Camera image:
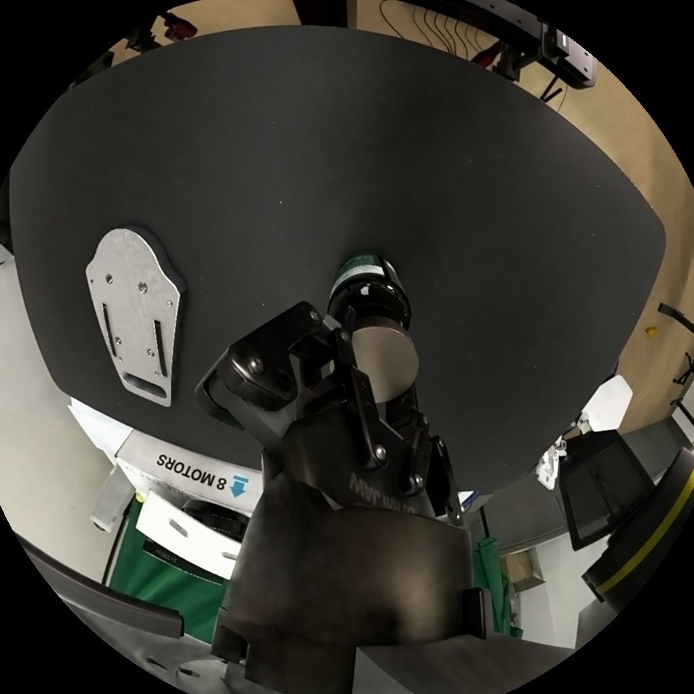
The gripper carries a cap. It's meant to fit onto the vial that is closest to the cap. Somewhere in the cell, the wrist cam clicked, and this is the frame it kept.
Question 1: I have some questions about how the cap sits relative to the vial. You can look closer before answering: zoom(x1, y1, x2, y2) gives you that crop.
zoom(290, 260, 440, 410)
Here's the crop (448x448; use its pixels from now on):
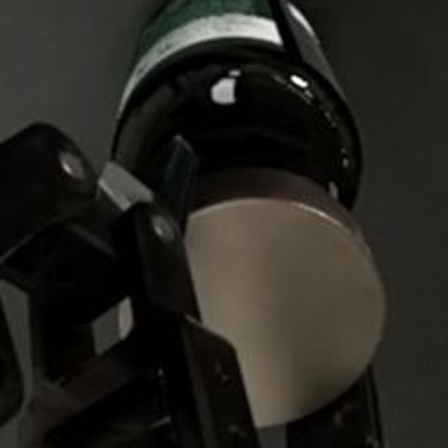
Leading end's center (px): (247,281)
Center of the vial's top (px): (242,226)
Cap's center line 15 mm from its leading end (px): (251,316)
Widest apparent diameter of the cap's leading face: 244 px
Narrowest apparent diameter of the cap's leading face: 214 px
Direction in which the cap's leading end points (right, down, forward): [0.03, -0.45, 0.89]
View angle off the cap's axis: 29°
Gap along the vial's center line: 5 mm
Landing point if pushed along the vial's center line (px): (246,268)
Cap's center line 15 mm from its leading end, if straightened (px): (251,322)
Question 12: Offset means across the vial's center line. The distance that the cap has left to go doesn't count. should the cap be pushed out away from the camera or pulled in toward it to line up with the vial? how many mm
pulled in toward the camera, 11 mm
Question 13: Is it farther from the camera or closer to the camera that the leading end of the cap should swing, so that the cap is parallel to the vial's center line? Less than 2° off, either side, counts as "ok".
Closer
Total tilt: 5°
